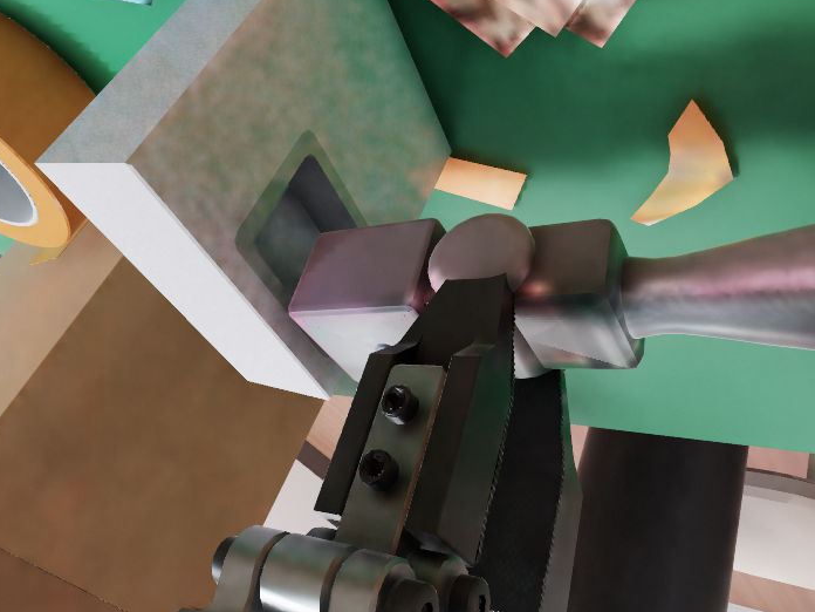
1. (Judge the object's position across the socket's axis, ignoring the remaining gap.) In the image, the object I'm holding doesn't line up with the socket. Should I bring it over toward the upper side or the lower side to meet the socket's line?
upper

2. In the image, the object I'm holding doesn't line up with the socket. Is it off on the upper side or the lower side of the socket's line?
lower

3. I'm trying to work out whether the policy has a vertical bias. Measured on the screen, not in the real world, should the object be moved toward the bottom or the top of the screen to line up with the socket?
Top

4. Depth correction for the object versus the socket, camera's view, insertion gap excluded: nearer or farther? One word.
nearer

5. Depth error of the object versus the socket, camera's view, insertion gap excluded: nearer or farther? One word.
farther

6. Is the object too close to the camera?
No.

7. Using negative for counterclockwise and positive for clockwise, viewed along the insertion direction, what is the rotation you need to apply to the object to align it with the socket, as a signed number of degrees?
+2°

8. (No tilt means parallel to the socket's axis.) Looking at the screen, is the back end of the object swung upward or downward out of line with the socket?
upward

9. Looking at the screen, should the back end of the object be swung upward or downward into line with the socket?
downward
